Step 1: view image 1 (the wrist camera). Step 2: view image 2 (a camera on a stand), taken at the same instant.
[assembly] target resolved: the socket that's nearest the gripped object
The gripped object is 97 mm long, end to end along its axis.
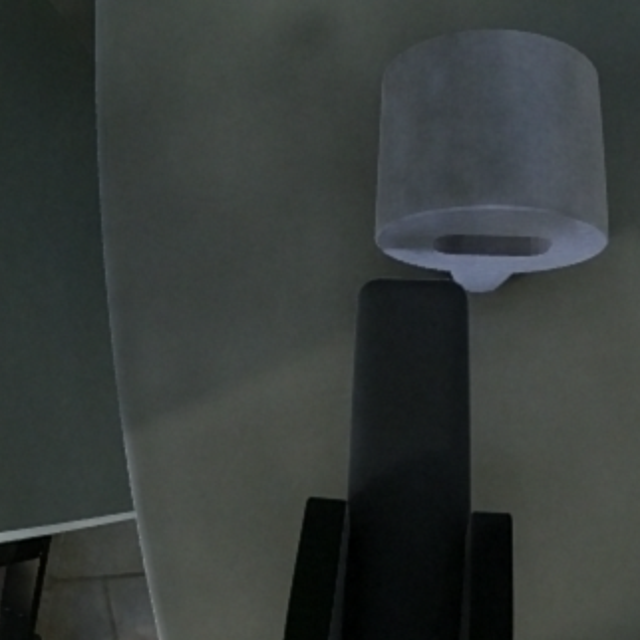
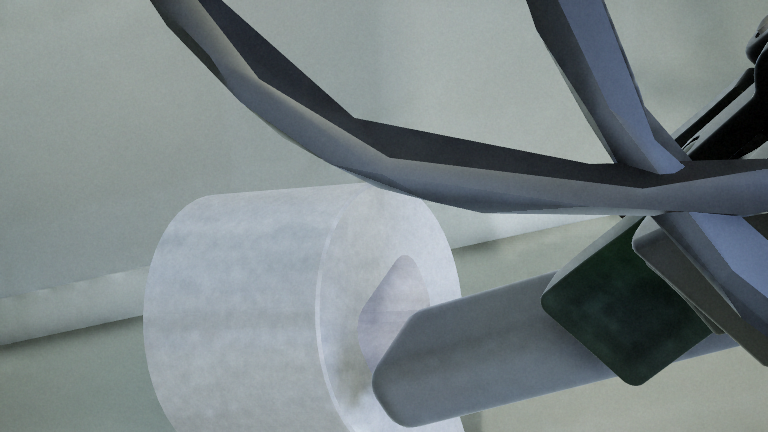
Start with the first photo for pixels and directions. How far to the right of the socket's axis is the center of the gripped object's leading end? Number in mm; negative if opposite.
-17.1

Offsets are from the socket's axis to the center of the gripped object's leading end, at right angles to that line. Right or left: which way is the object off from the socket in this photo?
It's off to the left.

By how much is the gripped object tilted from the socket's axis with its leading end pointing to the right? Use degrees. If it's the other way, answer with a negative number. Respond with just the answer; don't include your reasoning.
-2

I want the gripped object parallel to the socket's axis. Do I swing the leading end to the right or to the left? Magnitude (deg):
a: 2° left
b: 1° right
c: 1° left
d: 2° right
d

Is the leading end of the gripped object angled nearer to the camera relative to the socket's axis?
No

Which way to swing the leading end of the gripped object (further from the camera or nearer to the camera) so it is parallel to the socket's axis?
Nearer

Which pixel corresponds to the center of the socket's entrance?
[491, 246]

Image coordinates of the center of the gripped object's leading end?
[412, 284]

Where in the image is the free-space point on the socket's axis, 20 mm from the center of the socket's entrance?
[491, 335]

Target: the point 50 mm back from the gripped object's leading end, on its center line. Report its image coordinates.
[408, 516]

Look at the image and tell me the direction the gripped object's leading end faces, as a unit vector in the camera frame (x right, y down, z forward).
[0.03, -0.87, 0.49]

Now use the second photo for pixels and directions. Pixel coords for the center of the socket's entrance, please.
[394, 318]

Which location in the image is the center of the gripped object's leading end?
[398, 372]

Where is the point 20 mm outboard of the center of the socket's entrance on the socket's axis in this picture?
[487, 314]

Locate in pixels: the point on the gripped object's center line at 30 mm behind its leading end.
[531, 337]

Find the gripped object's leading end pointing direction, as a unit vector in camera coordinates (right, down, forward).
[-0.76, 0.25, 0.60]

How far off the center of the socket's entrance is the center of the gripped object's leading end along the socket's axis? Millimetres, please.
9.1 mm

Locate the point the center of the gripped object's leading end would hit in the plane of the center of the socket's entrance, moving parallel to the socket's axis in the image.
[356, 374]

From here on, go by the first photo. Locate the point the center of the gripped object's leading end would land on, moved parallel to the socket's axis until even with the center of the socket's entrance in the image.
[414, 243]

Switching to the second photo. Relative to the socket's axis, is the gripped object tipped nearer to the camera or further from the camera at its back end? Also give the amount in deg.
Nearer, 6°

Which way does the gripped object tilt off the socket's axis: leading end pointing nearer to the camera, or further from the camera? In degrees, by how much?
Further, 6°
